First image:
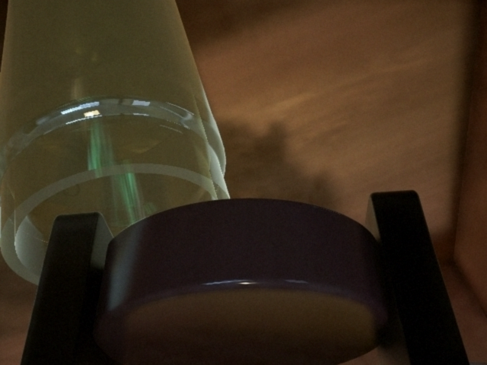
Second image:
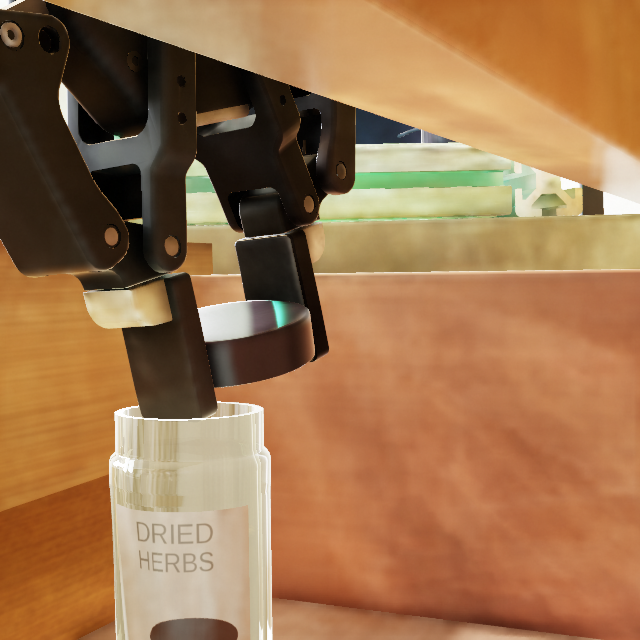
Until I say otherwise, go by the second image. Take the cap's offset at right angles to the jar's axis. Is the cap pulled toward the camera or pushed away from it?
pushed
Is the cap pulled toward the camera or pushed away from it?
pushed
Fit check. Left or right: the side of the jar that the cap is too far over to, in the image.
Right
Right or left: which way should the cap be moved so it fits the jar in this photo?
left
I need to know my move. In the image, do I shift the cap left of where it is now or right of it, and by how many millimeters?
Left of it, 12.5 mm
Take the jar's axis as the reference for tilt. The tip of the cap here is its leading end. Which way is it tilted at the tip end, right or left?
right
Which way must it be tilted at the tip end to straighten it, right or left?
left
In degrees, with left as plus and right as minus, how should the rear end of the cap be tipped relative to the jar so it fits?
-6°
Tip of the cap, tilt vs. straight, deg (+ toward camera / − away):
-11°
